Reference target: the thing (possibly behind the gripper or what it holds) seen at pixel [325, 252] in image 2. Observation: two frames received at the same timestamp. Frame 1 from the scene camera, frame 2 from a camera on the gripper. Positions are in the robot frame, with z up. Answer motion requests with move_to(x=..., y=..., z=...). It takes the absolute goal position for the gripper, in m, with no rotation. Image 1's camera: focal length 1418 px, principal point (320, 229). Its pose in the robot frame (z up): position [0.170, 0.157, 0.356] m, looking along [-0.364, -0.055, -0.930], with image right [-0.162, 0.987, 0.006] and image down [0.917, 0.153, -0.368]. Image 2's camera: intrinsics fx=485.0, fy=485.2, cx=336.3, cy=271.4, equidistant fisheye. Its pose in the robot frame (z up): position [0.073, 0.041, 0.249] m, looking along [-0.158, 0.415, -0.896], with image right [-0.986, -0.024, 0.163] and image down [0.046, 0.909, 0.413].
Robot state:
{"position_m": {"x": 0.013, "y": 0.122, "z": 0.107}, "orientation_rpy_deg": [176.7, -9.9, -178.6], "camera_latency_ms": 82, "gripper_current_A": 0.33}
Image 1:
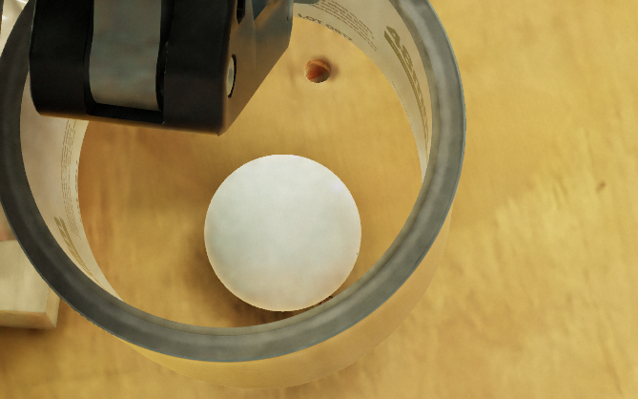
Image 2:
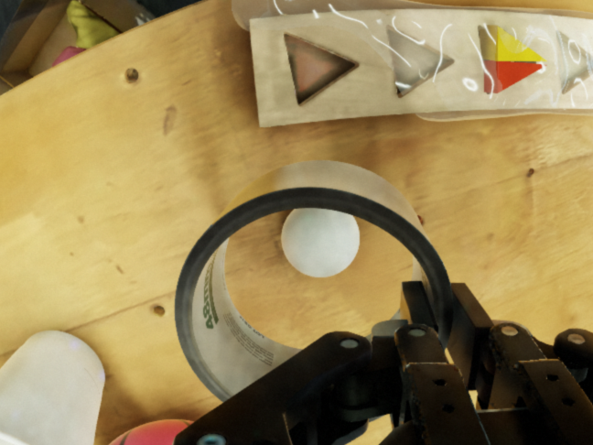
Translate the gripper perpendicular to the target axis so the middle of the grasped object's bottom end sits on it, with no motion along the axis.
move_to(x=0.005, y=0.128, z=0.107)
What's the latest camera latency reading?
82 ms
